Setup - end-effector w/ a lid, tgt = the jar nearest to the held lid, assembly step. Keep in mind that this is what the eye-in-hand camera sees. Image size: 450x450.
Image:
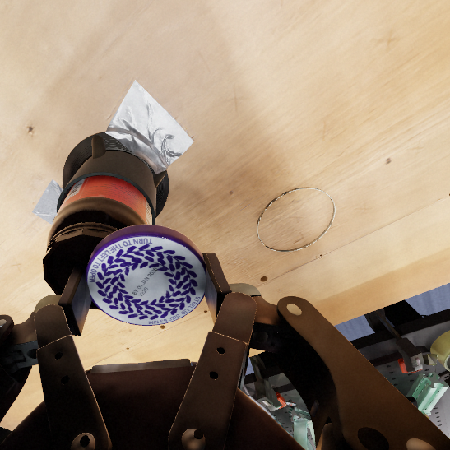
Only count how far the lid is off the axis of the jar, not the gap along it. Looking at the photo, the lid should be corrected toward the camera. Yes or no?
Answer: No
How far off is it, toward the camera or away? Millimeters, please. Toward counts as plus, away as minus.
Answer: +12 mm
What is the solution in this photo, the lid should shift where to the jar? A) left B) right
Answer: A
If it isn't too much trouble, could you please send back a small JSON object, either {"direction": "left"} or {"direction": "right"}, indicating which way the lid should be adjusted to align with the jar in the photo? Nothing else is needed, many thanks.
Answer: {"direction": "left"}
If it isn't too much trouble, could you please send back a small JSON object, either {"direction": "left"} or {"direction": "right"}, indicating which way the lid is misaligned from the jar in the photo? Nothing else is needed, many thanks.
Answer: {"direction": "right"}
